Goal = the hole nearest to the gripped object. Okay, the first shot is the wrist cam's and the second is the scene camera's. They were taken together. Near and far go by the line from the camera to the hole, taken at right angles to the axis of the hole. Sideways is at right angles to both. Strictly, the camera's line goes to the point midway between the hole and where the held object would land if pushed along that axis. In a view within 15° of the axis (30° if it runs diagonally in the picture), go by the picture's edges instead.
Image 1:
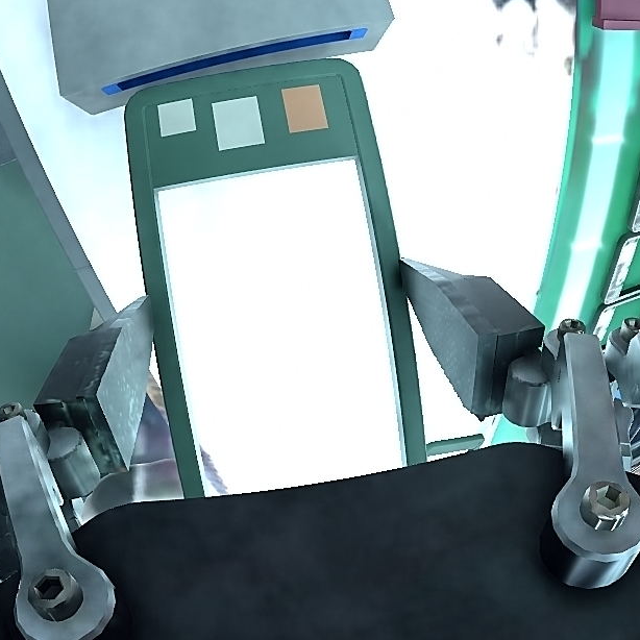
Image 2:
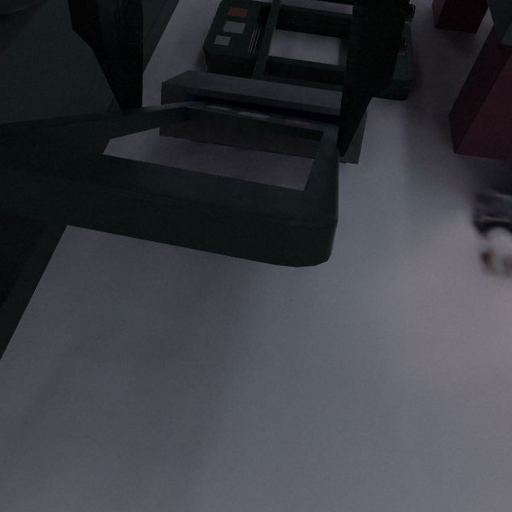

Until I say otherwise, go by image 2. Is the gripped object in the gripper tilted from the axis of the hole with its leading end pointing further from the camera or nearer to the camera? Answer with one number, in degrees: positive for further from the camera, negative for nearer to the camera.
+7.3
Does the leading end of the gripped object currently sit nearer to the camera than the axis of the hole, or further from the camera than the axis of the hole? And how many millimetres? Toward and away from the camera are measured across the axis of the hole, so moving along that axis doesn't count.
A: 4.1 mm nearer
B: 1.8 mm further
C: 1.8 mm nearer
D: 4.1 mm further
B
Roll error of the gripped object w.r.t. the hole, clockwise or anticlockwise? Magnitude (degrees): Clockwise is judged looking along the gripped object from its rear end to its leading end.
Clockwise, 1.0 degrees
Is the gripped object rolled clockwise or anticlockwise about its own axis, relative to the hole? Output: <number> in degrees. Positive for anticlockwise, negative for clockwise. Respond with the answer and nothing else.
-1.0
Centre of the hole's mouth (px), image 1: x=234, y=56
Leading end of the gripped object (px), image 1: x=239, y=73
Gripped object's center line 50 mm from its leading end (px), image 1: x=264, y=221
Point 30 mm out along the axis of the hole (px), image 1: x=255, y=143
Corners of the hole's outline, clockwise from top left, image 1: x=115, y=83, x=352, y=30, x=348, y=39, x=122, y=90
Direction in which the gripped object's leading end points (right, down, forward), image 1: [-0.16, -0.99, 0.04]
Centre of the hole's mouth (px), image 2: x=266, y=113
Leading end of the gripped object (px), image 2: x=265, y=119
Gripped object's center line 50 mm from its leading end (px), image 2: x=245, y=129
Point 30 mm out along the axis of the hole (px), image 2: x=259, y=128
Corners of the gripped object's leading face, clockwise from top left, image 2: x=202, y=101, x=332, y=124, x=330, y=137, x=200, y=115
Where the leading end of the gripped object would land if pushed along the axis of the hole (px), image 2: x=266, y=116
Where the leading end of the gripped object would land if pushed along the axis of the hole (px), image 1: x=235, y=58
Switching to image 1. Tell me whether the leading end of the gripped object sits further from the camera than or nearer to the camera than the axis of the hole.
Further
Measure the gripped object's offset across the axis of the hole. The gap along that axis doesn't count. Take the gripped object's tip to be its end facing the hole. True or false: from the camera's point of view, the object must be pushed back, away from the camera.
False
